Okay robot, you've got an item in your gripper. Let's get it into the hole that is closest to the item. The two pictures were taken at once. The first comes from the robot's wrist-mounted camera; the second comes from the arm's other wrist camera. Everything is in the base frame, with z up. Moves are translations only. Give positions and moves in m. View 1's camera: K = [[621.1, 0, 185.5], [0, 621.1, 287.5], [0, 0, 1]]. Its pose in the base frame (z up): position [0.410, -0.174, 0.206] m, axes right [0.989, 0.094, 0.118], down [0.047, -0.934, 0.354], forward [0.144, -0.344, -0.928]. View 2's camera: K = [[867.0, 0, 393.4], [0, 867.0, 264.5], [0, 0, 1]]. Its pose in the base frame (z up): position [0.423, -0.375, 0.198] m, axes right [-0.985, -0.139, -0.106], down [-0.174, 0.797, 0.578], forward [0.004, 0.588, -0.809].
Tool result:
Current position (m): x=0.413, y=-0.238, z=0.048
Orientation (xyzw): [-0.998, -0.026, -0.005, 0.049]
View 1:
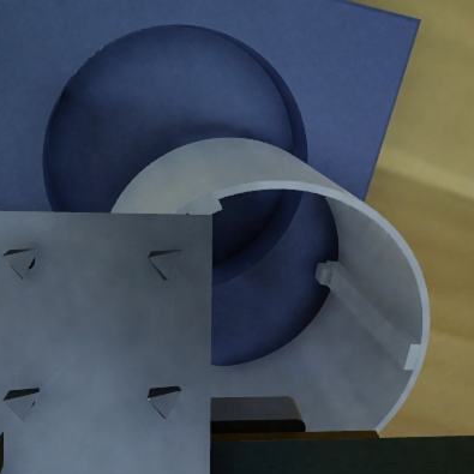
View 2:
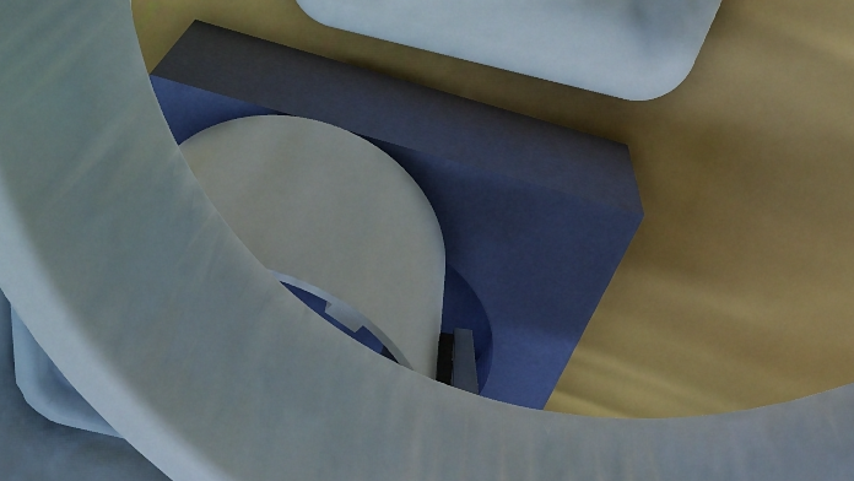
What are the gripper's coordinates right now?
x=0.413, y=-0.238, z=0.048
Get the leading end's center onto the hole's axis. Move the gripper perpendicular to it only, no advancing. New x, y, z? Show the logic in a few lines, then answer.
Now at x=0.413, y=-0.238, z=0.048
Move by x=-0.018, y=0.030, z=0.000
x: 0.413 - 0.018 = 0.395
y: -0.238 + 0.030 = -0.208
z: 0.048 + 0.000 = 0.048
Final answer: x=0.395, y=-0.208, z=0.048
